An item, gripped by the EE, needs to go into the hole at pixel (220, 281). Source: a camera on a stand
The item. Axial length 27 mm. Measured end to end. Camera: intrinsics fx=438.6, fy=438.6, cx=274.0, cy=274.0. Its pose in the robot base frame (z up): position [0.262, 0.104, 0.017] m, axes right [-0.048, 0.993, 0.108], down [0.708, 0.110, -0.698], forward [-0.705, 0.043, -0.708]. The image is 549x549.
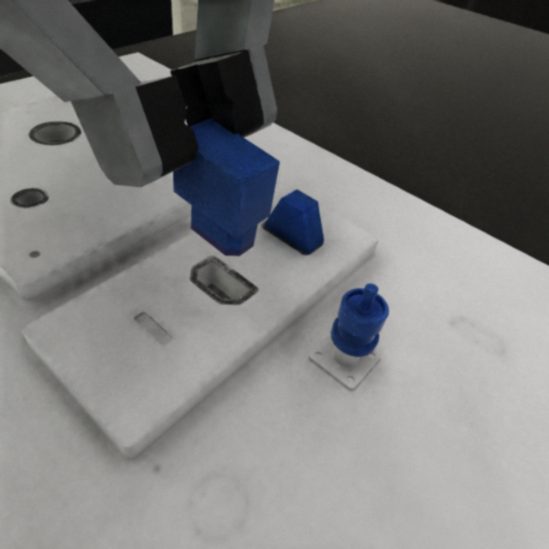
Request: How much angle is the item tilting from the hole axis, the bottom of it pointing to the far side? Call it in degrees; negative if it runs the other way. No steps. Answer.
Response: 4

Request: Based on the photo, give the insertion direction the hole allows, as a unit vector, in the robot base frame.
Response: [0.00, 0.00, -1.00]

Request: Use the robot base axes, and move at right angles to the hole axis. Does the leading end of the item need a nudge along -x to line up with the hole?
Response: yes

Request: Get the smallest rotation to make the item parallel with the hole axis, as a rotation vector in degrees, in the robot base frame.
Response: [4, -4, 0]

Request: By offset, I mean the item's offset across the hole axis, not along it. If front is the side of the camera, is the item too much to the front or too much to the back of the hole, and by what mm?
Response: Too much to the front, 12.3 mm.

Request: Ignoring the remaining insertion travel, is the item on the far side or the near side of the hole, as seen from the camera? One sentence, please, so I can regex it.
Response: It is on the near side.

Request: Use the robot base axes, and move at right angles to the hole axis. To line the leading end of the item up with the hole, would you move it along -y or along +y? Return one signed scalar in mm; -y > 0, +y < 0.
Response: 0.5
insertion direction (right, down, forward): [-0.11, 0.70, 0.71]
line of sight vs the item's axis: 45°
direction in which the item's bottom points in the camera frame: [-0.17, 0.64, 0.75]
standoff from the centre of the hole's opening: 30.8 mm
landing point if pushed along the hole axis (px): (216, 309)
